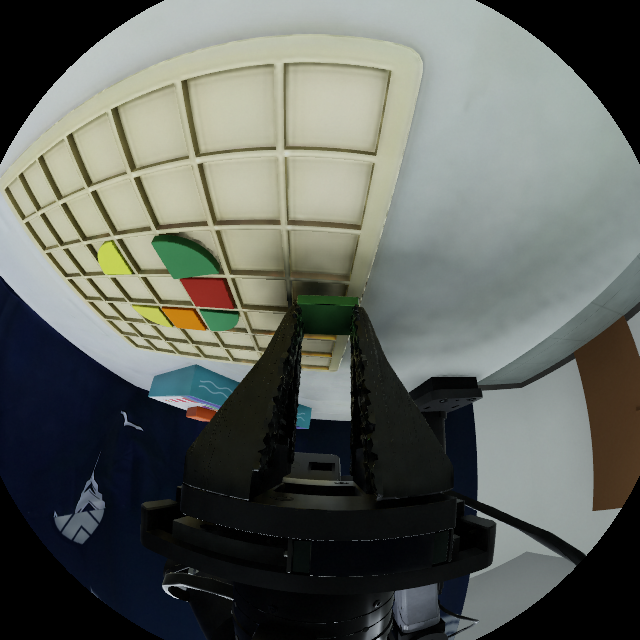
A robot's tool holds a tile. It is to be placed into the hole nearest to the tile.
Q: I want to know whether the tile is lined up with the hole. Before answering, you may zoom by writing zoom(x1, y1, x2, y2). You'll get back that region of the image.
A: zoom(250, 200, 410, 360)
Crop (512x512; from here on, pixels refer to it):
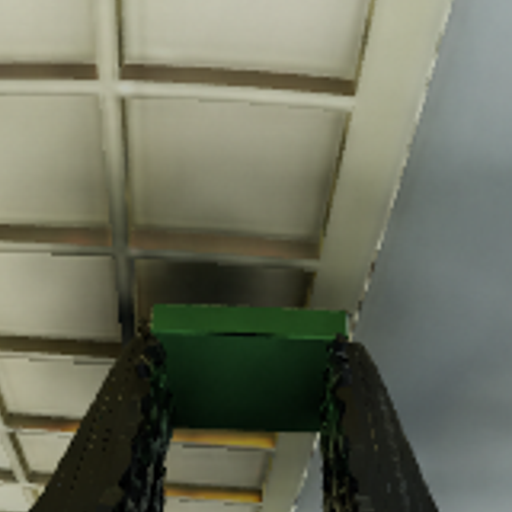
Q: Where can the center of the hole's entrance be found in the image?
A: [219, 319]
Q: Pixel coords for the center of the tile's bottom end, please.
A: [247, 360]
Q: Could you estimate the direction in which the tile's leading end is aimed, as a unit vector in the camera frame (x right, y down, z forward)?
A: [0.05, -0.85, 0.53]
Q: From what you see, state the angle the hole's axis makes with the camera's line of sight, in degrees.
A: 54.0 degrees
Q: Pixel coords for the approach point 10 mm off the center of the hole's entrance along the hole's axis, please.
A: [215, 372]
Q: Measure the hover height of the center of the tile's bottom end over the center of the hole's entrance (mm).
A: 10.9 mm
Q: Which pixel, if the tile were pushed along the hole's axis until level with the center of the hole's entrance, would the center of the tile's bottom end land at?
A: [250, 300]
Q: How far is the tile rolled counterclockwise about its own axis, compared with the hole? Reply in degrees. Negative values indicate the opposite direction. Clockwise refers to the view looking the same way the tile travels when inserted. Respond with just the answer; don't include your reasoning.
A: 2.5
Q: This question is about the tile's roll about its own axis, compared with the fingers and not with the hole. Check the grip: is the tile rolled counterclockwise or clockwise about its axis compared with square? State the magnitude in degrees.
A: clockwise, 1.8 degrees
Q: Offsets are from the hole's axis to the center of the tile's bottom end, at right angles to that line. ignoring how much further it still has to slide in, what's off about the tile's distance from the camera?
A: it's too close
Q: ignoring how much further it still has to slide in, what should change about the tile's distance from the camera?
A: make it farther
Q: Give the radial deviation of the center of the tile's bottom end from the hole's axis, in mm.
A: 7.1 mm
